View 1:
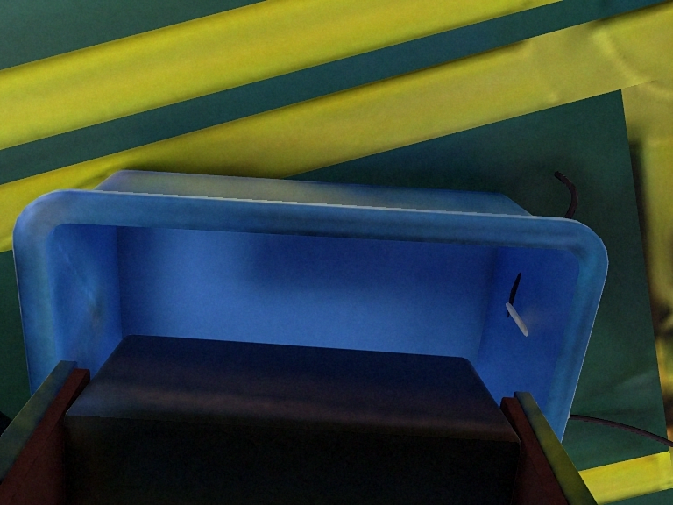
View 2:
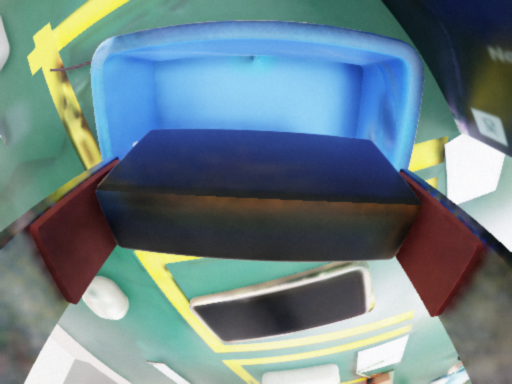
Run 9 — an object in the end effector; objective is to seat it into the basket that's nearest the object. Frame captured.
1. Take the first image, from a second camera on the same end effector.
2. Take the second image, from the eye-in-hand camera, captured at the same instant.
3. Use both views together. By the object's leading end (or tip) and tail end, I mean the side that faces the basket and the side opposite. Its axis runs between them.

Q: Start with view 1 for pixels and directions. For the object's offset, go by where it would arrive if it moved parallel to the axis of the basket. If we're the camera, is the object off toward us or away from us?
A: toward us
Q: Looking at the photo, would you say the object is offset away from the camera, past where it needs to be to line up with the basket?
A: No
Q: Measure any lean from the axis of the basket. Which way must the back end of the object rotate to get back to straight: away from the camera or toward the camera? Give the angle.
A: Away from the camera, 9°
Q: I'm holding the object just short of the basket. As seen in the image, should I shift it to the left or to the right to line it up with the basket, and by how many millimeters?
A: To the right, 4 mm
